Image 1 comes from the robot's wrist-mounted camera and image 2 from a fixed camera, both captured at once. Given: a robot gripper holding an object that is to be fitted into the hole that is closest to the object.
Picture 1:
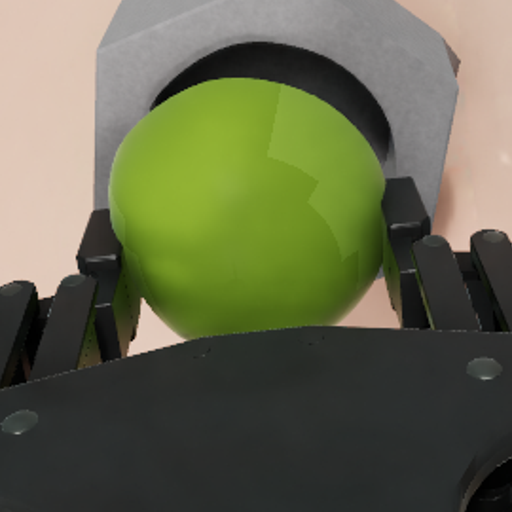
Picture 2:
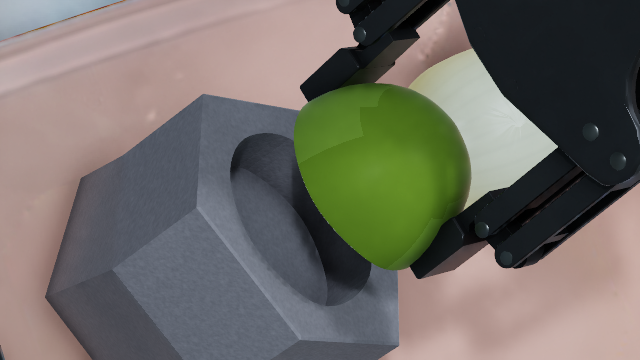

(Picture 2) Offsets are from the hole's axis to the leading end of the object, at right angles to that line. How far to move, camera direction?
3.4 mm away from the camera.
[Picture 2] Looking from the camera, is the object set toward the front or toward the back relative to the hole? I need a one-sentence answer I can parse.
It is set toward the front.
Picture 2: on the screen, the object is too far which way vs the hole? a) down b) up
a
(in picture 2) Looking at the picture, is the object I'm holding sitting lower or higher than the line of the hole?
lower
